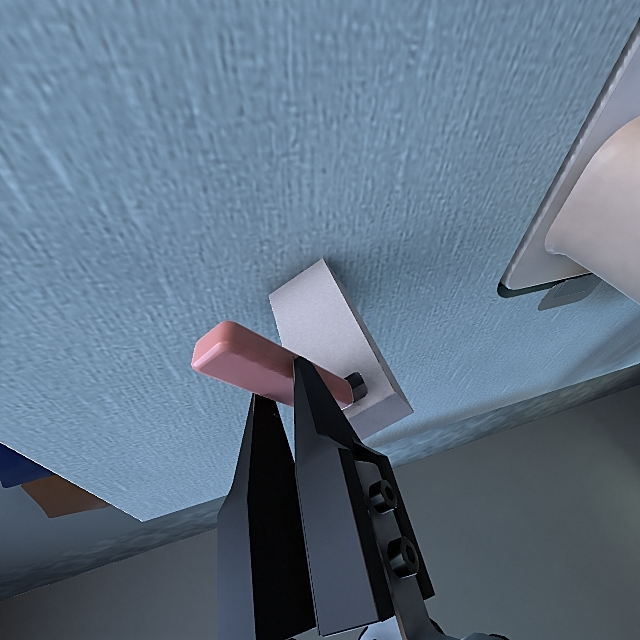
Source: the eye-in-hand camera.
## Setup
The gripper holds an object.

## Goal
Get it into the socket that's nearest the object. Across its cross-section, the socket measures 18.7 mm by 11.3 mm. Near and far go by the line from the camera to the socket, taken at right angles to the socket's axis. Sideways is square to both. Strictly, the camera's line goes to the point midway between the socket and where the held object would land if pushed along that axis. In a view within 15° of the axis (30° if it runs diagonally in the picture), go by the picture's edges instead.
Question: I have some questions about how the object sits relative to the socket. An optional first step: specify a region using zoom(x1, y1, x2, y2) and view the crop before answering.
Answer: zoom(160, 280, 400, 520)
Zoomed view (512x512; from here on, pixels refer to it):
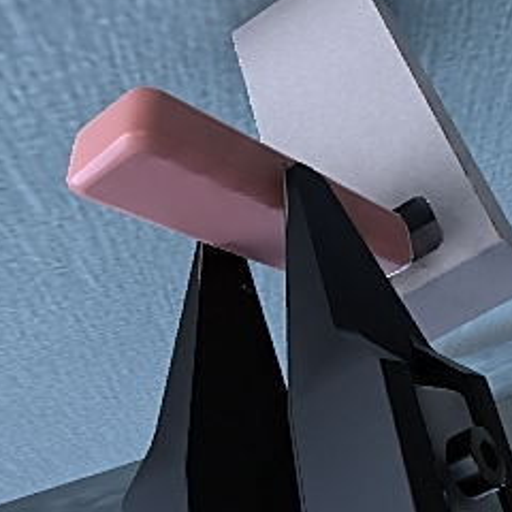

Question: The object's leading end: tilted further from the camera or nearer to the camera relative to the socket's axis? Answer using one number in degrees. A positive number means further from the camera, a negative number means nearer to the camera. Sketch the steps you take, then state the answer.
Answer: Leading end at (379, 259)
50 mm back along its center line: (147, 155)
If it were straight, that would be at (203, 135)
The difference has a component of 39.1 px further from the camera
At about 4.89 px/mm, that's 39.1 / 4.89 = 8.0 mm
Its rear end leans asin(8.0 / 50) = 9° that way, so its leading end points nearer to the camera
Answer: -9

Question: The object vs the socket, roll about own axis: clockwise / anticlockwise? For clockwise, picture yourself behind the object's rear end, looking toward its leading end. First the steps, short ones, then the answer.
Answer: Across its leading end, its midline runs from (376, 236) to (383, 283)
Matched to the socket, that would run from (372, 238) to (387, 281)
So it's rolled about 11° clockwise
Answer: clockwise

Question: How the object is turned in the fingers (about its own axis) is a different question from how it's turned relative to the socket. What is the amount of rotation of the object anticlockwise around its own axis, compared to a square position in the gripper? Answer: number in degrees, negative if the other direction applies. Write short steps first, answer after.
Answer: Across its leading end, its midline runs from (376, 236) to (383, 283)
Square in the fingers, that would run from (374, 237) to (386, 281)
So it's rolled about 7° clockwise
Answer: -7

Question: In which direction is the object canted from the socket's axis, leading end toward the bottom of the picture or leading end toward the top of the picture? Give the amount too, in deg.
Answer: up, 8°

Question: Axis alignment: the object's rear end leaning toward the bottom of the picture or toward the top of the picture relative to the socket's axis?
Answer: down

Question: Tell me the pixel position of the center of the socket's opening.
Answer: (391, 241)

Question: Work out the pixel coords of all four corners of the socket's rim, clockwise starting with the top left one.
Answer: (340, 240), (423, 191), (447, 242), (358, 293)

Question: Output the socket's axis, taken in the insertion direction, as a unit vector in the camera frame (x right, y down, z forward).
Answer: [0.48, 0.50, 0.72]

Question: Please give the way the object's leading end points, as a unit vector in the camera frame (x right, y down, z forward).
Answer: [0.65, 0.44, 0.62]

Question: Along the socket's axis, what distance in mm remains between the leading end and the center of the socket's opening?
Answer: 1.4 mm

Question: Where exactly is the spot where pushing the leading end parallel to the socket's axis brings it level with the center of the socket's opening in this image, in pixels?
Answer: (383, 261)

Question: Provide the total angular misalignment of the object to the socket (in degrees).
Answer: 12°
